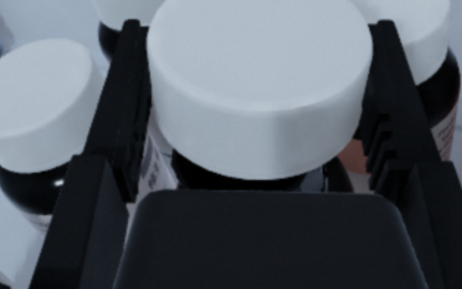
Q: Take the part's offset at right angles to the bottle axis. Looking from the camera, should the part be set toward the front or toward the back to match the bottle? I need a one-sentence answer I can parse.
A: It should be set toward the back.

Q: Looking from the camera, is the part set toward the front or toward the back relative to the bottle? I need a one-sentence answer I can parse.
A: It is set toward the front.

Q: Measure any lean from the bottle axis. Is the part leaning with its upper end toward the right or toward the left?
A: Its upper end is leaning toward the right.

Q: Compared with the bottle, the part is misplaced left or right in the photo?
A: Right
